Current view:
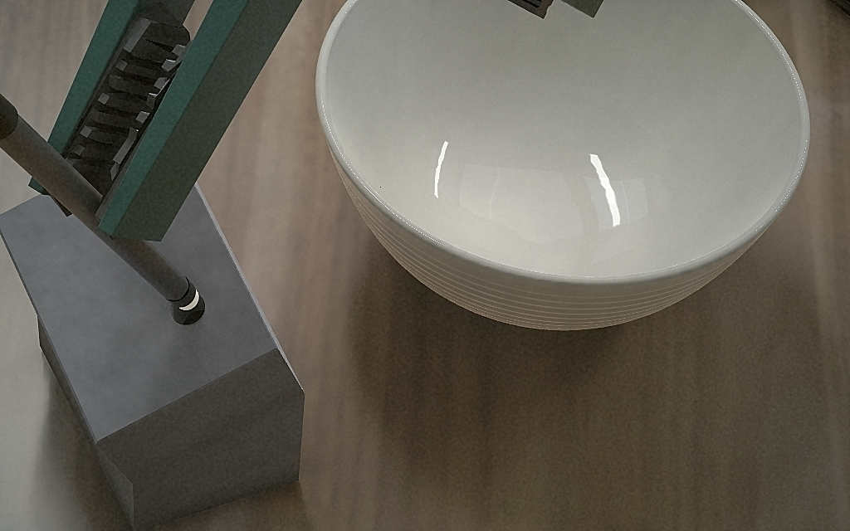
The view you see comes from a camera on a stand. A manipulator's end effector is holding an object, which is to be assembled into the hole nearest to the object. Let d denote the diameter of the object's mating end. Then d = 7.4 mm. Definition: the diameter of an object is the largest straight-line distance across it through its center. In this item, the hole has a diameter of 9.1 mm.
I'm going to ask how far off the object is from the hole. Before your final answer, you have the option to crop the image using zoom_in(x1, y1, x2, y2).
zoom_in(130, 260, 230, 360)
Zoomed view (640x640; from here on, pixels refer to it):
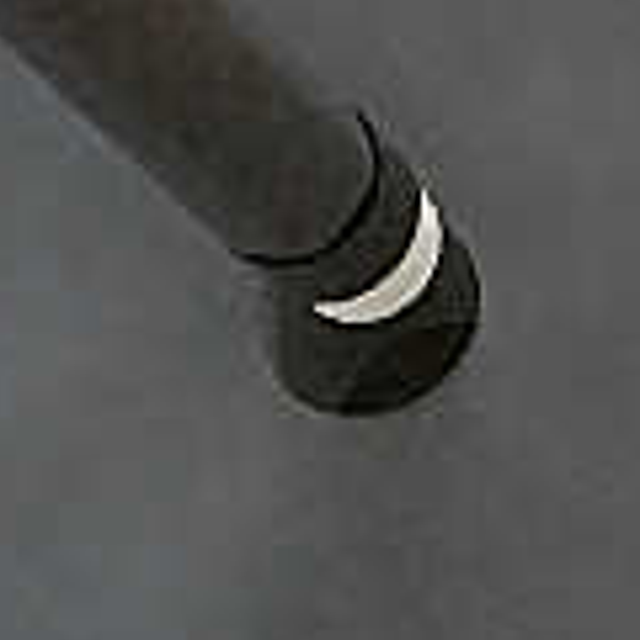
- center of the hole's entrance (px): (368, 309)
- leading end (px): (370, 251)
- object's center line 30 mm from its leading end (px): (119, 17)
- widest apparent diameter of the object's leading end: 159 px
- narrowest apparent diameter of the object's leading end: 142 px
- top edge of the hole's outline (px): (373, 202)
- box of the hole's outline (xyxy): [255, 203, 480, 416]
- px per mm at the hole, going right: 24.9
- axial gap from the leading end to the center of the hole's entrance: 2 mm
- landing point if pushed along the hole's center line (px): (384, 272)

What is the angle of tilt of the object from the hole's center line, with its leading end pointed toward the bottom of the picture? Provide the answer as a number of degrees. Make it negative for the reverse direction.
-5

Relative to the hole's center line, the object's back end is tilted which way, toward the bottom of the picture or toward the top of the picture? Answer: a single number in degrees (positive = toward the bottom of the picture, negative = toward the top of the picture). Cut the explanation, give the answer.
5

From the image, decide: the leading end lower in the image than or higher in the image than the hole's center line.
higher

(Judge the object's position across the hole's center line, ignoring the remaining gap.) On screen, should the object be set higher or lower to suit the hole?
lower

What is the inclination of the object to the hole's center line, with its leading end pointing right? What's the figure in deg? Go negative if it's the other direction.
4

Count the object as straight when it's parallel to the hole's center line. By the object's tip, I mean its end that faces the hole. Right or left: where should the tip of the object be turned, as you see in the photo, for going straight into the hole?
left
